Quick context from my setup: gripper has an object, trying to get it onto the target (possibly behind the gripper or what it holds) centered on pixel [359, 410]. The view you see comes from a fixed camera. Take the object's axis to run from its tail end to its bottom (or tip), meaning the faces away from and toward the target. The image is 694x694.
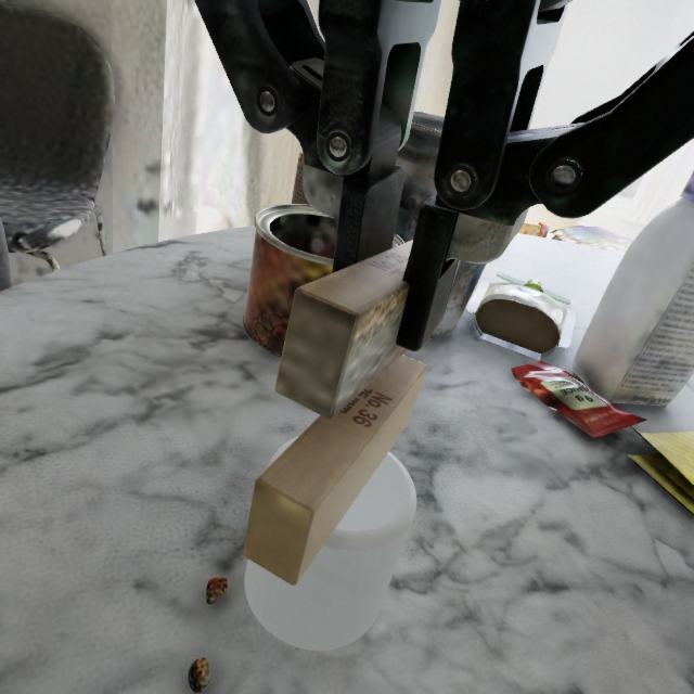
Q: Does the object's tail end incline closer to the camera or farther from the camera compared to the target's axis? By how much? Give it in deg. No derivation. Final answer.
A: Farther, 3 deg
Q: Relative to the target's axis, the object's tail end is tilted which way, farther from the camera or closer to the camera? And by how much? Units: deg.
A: Farther, 3 deg
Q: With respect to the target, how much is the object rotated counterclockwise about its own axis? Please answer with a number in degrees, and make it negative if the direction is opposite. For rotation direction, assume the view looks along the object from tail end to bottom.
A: -2
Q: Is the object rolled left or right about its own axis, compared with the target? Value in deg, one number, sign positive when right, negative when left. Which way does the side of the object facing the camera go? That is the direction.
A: -2
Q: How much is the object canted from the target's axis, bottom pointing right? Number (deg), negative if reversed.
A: -1
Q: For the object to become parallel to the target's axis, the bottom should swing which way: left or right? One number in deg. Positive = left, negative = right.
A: -1
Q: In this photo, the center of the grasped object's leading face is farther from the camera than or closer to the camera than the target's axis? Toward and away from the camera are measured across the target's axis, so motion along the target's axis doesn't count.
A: Farther
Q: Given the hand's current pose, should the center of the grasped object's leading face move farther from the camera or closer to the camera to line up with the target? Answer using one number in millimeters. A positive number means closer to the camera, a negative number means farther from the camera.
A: 11
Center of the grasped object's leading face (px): [373, 350]
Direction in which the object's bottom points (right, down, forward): [-0.23, 0.86, 0.45]
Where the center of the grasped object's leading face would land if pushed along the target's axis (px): [363, 386]
